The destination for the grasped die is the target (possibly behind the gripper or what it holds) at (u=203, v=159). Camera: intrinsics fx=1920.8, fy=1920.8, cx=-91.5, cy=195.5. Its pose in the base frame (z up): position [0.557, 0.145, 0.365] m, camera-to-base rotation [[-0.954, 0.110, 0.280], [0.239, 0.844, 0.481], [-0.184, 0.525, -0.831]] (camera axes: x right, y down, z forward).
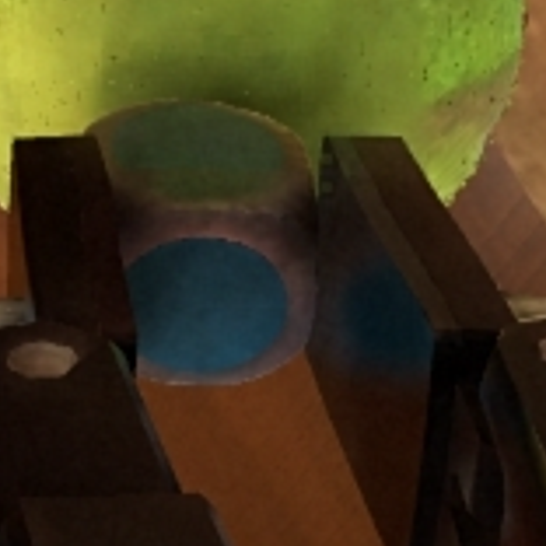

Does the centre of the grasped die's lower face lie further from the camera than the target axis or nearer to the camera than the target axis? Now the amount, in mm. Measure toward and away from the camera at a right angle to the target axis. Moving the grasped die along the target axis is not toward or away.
Nearer, 1.2 mm
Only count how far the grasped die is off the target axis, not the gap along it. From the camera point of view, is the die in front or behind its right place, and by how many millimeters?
In front, 1.2 mm
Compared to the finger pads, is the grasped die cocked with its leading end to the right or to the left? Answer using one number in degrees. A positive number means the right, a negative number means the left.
1
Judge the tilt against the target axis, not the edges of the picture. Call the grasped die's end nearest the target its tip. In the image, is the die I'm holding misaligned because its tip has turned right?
No
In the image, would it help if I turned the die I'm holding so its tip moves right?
Yes
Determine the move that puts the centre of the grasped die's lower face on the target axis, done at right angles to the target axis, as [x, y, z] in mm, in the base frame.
[-1.6, 1.6, 0.0]
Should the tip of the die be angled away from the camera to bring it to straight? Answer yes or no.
no
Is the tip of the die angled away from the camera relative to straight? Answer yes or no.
yes
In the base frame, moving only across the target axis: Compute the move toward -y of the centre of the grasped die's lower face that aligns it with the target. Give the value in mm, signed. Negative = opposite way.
-1.6
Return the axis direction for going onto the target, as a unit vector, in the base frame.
[0.00, 0.00, -1.00]
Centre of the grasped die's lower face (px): [180, 181]
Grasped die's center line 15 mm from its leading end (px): [201, 266]
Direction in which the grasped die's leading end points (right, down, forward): [0.00, -0.50, 0.87]
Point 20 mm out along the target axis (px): [191, 274]
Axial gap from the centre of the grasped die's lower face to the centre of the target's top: 6.5 mm
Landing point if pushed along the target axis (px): [184, 146]
